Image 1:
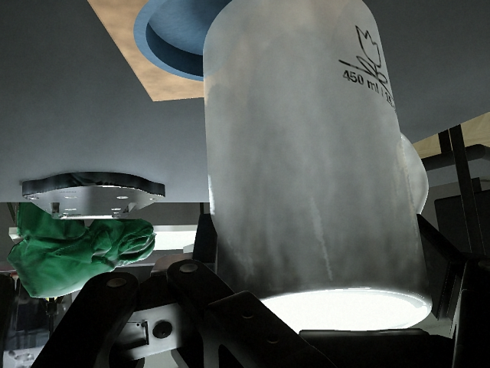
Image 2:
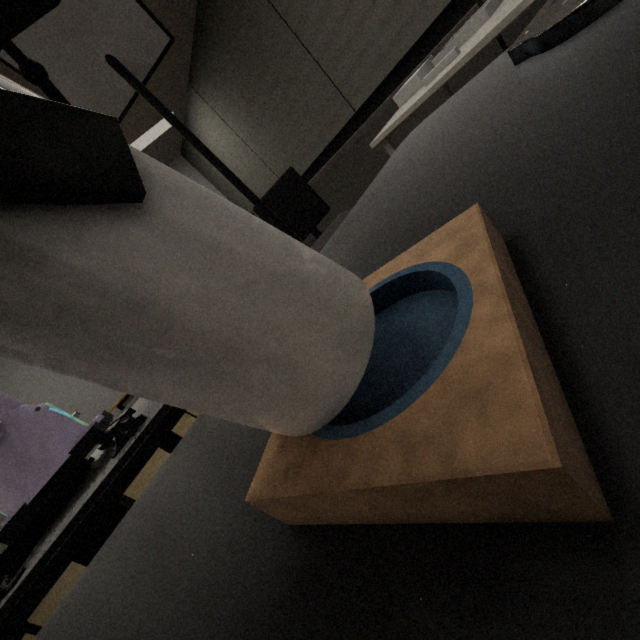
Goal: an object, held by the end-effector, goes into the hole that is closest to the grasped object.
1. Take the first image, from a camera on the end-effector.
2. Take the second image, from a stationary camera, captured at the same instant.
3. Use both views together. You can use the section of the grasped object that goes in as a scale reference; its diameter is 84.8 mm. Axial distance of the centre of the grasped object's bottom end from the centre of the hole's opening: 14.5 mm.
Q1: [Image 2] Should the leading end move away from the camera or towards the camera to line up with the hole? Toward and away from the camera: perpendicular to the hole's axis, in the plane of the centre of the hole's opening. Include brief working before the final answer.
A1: Image 2: leading end at [308, 347], hole at [369, 340]
Image 1: leading end at [289, 57], hole at [233, 39]
Let g be the gap along the axis, d the offset away from image 2's camera, and s the offset downward in image 2
s ≈ 22.0 mm
In image 2 it looks 19.4 mm out along the axis: 0.88 g + 0.48 d - 0.04 s = 19.4
In image 1 it looks 26.9 mm across the axis (right is positive): 0.7 d + 0.72 s = 26.9
Solving: g = 14.4 mm, d = 15.8 mm
So: towards

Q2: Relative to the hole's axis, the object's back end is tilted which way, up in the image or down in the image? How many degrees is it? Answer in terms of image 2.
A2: down, 13°

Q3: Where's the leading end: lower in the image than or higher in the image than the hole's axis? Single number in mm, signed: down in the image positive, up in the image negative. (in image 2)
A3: 22.0

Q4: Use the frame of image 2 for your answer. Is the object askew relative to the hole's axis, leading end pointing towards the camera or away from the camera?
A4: away
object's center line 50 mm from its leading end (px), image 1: [300, 136]
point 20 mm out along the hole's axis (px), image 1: [236, 75]
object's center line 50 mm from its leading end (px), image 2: [215, 308]
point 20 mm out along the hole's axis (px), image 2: [340, 313]
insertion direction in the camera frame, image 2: [0.71, 0.63, 0.33]
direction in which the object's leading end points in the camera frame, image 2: [0.74, 0.37, 0.57]
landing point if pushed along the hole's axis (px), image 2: [329, 364]
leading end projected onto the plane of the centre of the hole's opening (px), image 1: [286, 30]

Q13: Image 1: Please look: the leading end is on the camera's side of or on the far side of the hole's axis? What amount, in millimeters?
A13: camera's side, 2.1 mm

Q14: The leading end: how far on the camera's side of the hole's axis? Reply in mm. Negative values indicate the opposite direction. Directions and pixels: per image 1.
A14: 2.1

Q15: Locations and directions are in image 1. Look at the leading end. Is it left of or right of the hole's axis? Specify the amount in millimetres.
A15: right, 27.1 mm

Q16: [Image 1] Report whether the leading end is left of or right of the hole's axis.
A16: right
